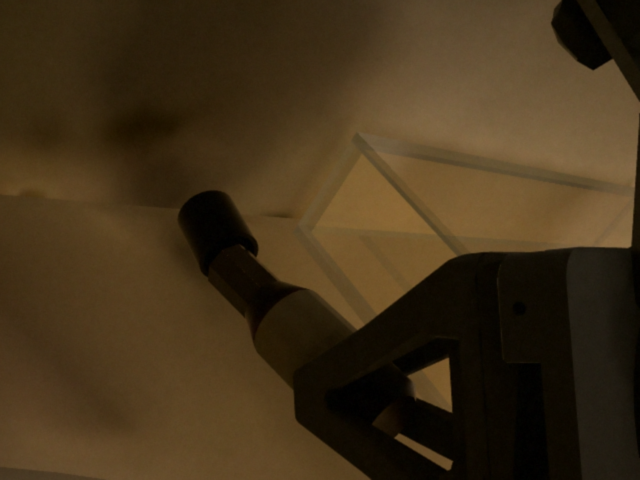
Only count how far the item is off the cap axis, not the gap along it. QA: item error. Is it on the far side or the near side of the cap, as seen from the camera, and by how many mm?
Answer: Near side, 4.6 mm
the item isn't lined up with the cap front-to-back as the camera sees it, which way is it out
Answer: forward, toward the camera
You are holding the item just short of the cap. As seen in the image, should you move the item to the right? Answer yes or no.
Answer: Yes
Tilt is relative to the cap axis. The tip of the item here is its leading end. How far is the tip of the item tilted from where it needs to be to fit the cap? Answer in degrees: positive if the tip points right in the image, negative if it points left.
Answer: -14°
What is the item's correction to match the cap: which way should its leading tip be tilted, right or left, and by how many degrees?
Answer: Right, 14 degrees
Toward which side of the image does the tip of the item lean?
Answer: Left
